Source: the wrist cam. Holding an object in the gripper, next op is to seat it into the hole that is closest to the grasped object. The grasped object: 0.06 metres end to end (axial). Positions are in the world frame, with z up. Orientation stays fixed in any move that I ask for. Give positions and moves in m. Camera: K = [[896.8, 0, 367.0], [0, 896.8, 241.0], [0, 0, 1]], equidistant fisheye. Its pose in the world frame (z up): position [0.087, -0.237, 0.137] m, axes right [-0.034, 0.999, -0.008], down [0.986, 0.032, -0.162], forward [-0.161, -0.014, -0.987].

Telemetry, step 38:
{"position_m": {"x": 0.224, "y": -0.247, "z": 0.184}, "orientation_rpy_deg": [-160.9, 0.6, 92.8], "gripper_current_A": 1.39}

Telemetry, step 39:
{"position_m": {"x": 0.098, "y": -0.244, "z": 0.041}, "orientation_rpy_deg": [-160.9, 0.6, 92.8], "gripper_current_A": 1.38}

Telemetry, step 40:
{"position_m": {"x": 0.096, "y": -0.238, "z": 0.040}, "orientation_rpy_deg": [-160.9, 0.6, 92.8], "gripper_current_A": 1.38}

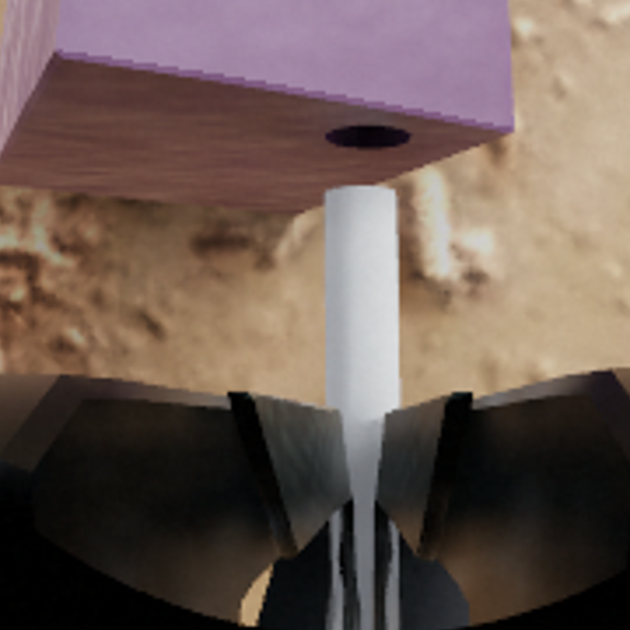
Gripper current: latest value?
1.38 A
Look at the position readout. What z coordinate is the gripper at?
0.040
